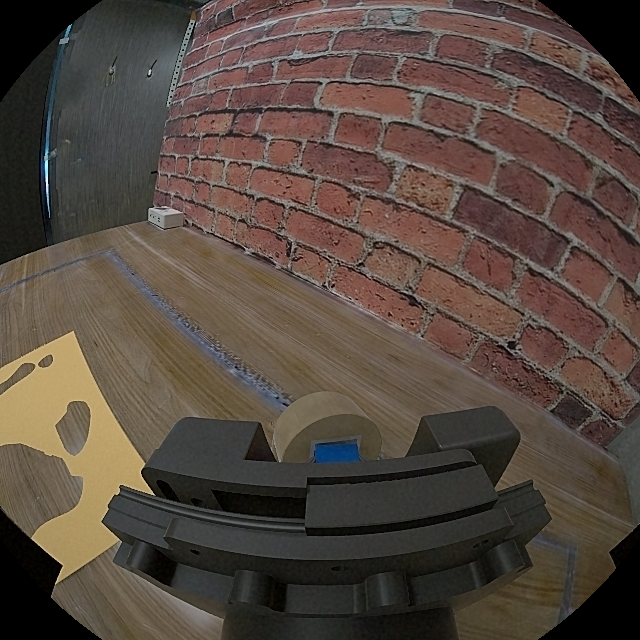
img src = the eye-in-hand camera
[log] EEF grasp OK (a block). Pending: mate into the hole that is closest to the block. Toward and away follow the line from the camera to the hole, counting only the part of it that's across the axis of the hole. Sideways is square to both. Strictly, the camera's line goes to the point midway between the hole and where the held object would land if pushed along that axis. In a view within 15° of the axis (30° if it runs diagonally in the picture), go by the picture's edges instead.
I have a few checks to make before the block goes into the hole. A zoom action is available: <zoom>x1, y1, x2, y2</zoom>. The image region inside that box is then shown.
<zoom>290, 400, 390, 500</zoom>
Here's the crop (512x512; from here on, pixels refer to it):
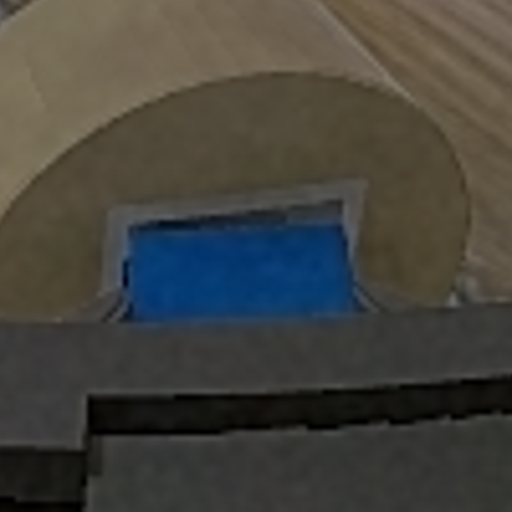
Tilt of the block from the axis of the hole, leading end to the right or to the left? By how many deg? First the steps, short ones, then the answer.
Leading end at [239, 301]
10 mm back along its center line: [242, 357]
If it were straight, that would be at [268, 350]
The difference has a component of 26.0 px to the left
At about 8.6 px/mm, that's 26.0 / 8.6 = 3.0 mm
Its rear end leans asin(3.0 / 10) = 17° that way, so its leading end points to the right
Answer: 17° right
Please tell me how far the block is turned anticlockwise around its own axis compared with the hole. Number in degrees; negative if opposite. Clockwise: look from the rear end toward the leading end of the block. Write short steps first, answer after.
Across its leading end, its midline runs from [135, 304] to [342, 294]
Matched to the hole, that would run from [136, 293] to [341, 305]
So it's rolled about 9° anticlockwise
Answer: +9
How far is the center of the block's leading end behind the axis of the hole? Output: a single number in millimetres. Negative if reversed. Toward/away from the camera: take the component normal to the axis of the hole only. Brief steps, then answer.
Leading end at [239, 301], hole at [227, 299]
Gap along the axis ≈ 4.6 mm
Pushed straight in, it lands at [226, 279]
Its miss has a component of 18.2 px toward the viewer
Scale that way ≈ 5.6 px/mm
Offset = 18.2 / 5.6 = 3.2 mm
Answer: -3.2
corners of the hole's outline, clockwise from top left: [128, 223], [345, 198], [313, 363], [111, 393]
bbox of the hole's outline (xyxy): [111, 198, 345, 393]
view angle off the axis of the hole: 44°
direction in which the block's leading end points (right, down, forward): [0.01, -0.23, 0.97]
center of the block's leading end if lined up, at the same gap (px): [239, 321]
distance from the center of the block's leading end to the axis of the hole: 3.5 mm
